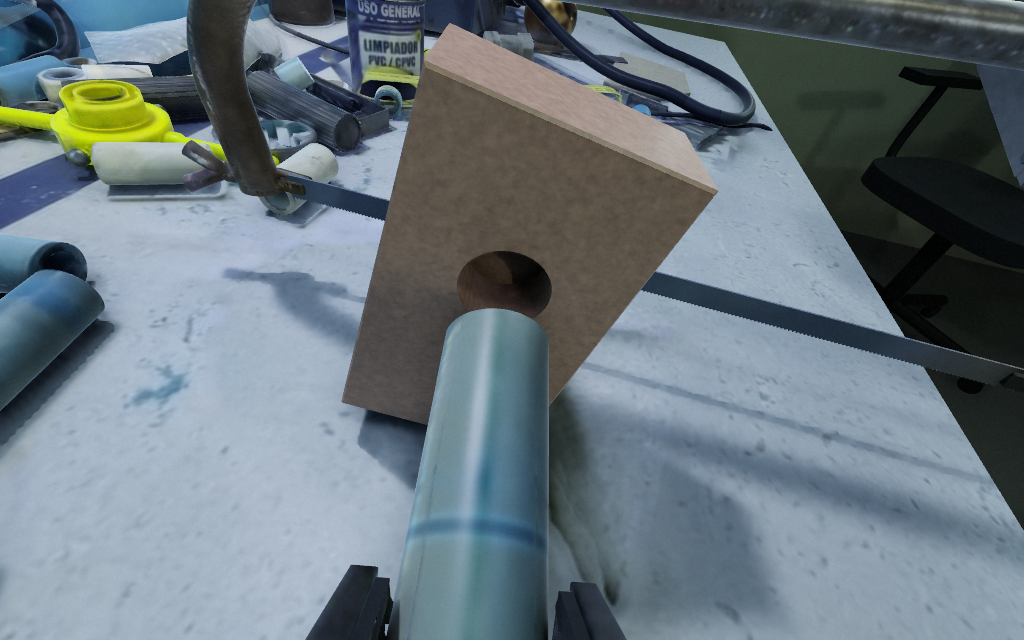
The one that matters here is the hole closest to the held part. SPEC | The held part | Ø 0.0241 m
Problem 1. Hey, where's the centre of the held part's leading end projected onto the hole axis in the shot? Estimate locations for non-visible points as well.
[499, 342]

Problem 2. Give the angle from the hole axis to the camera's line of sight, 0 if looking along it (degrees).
40°

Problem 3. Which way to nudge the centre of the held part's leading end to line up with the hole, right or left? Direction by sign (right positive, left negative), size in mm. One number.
0.5

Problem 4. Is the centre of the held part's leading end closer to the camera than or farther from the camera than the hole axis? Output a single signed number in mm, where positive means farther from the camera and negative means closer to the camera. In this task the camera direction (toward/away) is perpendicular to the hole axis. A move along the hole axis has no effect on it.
-0.2

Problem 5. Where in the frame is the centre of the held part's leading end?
[497, 342]

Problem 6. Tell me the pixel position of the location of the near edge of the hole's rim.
[508, 251]

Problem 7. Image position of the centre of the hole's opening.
[504, 290]

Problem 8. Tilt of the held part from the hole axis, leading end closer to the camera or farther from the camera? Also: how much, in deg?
Closer, 5°

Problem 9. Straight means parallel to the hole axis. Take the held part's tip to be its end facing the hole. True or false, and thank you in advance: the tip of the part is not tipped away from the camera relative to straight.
True

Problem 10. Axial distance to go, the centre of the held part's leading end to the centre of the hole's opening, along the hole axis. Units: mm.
19.3 mm
